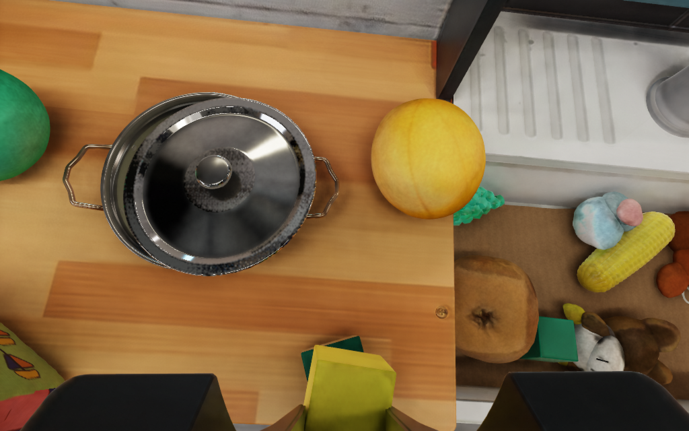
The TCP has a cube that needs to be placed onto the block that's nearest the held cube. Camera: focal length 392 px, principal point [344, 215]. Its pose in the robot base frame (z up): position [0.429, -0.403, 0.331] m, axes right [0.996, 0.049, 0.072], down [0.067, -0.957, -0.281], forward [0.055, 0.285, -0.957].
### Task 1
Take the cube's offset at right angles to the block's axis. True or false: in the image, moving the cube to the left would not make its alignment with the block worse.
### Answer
True
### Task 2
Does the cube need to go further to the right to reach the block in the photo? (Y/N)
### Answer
N
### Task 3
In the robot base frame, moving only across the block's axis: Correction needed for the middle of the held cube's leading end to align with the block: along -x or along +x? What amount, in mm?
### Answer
0.9 mm -x
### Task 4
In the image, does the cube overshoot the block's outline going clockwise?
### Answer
Yes.
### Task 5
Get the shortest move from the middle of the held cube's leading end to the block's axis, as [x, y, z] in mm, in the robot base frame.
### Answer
[-0.9, 2.2, 0.0]
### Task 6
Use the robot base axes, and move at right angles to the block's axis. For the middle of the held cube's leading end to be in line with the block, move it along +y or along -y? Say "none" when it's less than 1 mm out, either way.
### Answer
+y
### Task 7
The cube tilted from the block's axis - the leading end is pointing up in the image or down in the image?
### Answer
Up
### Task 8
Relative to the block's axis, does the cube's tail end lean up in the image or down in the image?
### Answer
Down
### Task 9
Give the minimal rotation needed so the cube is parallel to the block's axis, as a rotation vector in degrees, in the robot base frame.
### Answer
[-9, -3, 0]
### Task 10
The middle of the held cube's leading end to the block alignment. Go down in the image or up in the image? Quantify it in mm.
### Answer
2.2 mm up
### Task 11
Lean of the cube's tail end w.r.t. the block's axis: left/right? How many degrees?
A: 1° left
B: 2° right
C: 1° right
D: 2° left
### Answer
B
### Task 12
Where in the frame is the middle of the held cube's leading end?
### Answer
[342, 384]
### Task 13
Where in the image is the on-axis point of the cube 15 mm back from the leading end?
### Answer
[346, 396]
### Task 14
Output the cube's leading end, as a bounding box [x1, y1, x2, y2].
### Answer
[301, 344, 381, 426]
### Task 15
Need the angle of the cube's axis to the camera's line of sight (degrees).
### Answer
17
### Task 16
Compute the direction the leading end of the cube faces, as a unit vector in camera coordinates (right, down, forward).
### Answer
[-0.11, 0.13, 0.99]
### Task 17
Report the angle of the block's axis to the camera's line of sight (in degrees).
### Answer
7
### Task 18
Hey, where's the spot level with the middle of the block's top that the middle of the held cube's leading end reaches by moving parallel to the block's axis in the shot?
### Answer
[339, 380]
